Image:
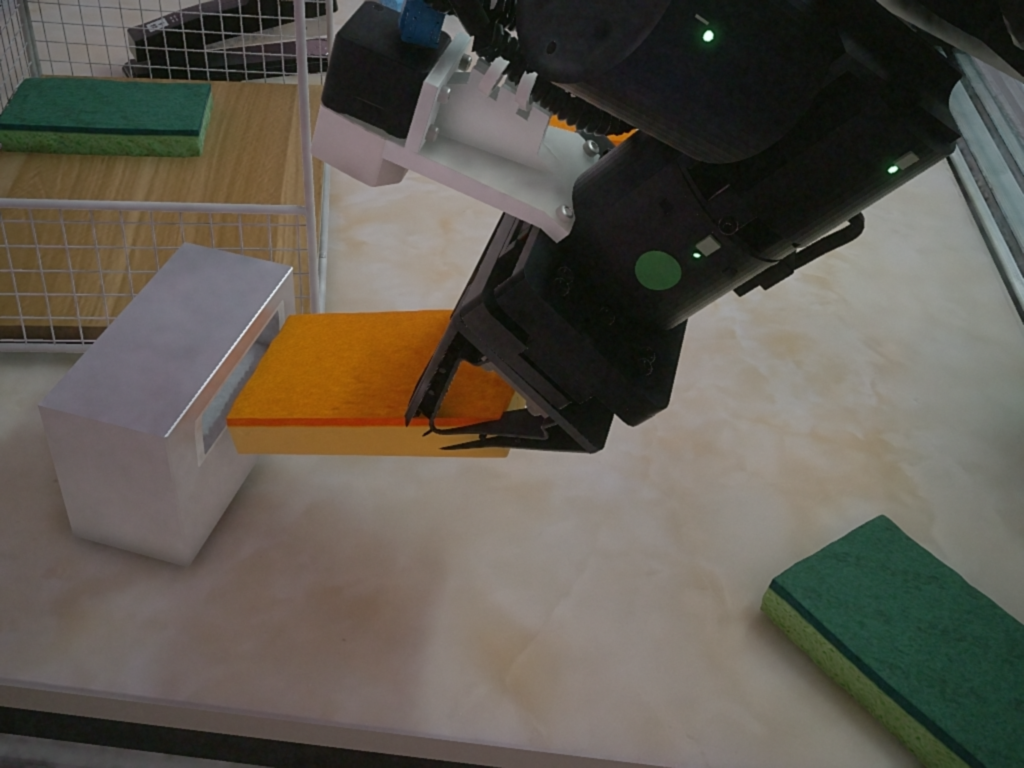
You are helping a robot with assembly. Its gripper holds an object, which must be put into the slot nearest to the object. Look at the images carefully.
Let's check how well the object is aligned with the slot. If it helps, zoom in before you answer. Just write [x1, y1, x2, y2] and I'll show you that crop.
[160, 120, 690, 650]
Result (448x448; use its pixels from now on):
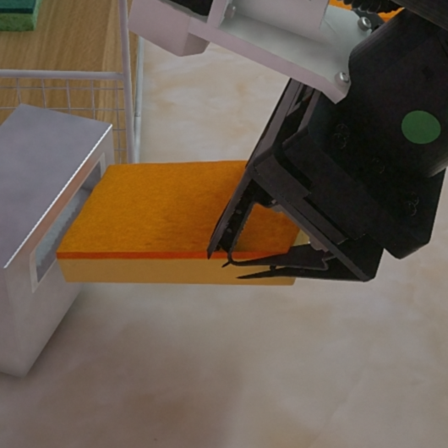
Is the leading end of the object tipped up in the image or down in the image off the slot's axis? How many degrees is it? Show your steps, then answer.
Leading end at (87, 221)
50 mm back along its center line: (182, 220)
If it were straight, that would be at (185, 245)
The difference has a component of 23.0 px up in the image
At about 2.13 px/mm, that's 23.0 / 2.13 = 10.8 mm
Its tail end leans asin(10.8 / 50) = 12° that way, so its leading end points down in the image
Answer: Down, 12°
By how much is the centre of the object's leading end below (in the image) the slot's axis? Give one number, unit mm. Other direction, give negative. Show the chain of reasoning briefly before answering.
Leading end at (87, 221), slot at (70, 219)
Gap along the axis ≈ 6.6 mm
Pushed straight in, it lands at (74, 218)
Its miss has a component of 2.0 px up in the image
Scale that way ≈ 2.09 px/mm
Offset = 2.0 / 2.09 = 1.0 mm
Answer: -1.0
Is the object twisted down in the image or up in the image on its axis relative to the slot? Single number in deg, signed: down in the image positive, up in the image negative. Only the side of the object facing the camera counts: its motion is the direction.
1
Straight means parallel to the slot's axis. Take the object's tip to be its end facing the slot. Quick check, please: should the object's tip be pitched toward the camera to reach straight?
Yes
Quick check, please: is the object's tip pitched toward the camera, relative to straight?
No
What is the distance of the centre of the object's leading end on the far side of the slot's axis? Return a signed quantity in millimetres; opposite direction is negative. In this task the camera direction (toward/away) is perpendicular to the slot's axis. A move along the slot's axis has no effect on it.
5.2
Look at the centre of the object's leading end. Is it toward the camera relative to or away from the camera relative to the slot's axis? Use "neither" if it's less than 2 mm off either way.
Away
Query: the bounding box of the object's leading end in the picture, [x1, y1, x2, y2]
[50, 164, 119, 283]
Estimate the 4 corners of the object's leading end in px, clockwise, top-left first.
(108, 164), (119, 192), (64, 283), (50, 253)
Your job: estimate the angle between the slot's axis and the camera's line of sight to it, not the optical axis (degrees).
68°
